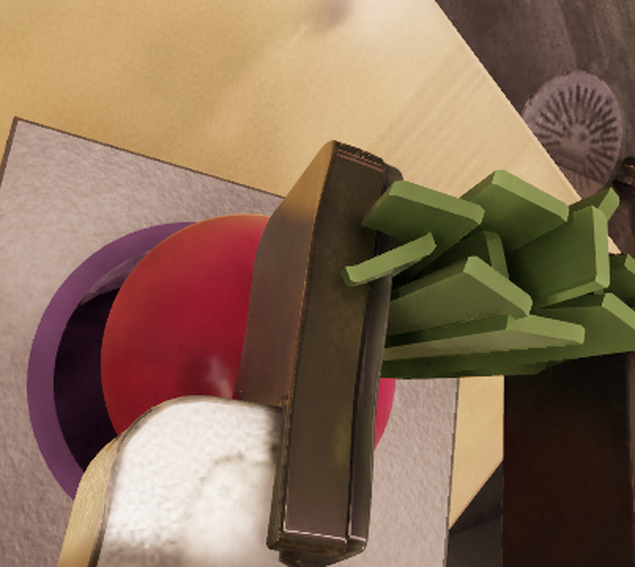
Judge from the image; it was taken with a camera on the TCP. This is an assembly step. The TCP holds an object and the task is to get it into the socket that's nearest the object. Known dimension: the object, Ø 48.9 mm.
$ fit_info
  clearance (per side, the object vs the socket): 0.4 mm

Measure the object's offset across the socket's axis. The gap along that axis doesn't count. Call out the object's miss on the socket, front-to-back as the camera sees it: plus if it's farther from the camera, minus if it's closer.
+3.2 mm
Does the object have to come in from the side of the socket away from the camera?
Yes
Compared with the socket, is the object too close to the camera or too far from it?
Too far
